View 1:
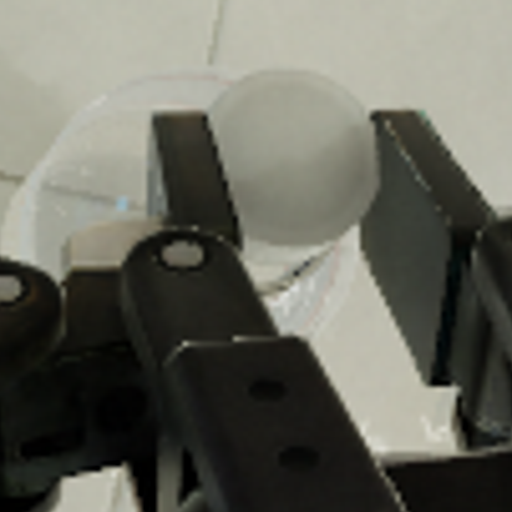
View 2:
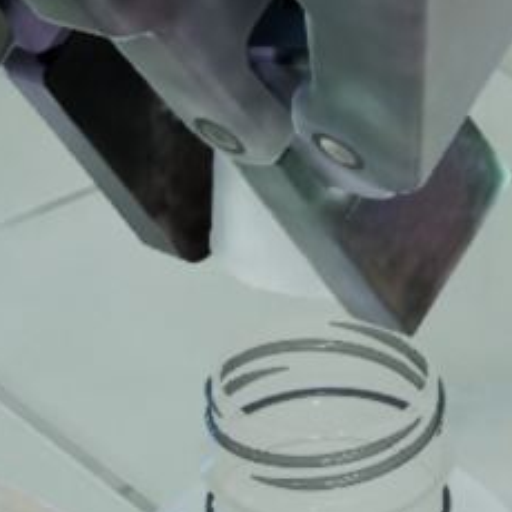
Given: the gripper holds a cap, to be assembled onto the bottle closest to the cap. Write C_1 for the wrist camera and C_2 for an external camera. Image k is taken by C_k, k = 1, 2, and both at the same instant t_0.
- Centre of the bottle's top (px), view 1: (263, 210)
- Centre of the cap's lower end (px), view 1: (272, 176)
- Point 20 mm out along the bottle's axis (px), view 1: (300, 201)
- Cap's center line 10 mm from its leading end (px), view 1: (287, 160)
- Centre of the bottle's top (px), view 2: (323, 371)
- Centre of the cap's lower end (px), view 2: (332, 248)
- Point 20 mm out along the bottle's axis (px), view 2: (318, 210)
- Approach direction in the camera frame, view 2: [0.04, 0.84, 0.54]
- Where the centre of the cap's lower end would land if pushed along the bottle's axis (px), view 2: (335, 349)
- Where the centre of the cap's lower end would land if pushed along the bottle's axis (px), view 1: (251, 183)
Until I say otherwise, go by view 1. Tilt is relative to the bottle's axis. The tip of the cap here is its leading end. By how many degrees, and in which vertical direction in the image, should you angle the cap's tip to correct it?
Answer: 7° up
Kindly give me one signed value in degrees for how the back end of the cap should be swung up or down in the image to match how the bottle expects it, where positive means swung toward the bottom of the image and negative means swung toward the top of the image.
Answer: +7°
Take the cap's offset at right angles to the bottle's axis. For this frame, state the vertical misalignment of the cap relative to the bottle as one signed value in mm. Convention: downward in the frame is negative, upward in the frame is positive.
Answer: +4.1 mm
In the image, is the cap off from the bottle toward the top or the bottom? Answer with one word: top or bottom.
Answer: top
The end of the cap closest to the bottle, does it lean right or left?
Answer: It leans right.
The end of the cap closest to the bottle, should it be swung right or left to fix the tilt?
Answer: It should be swung left.
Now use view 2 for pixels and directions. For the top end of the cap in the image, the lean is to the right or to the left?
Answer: right
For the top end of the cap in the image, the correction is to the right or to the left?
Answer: left
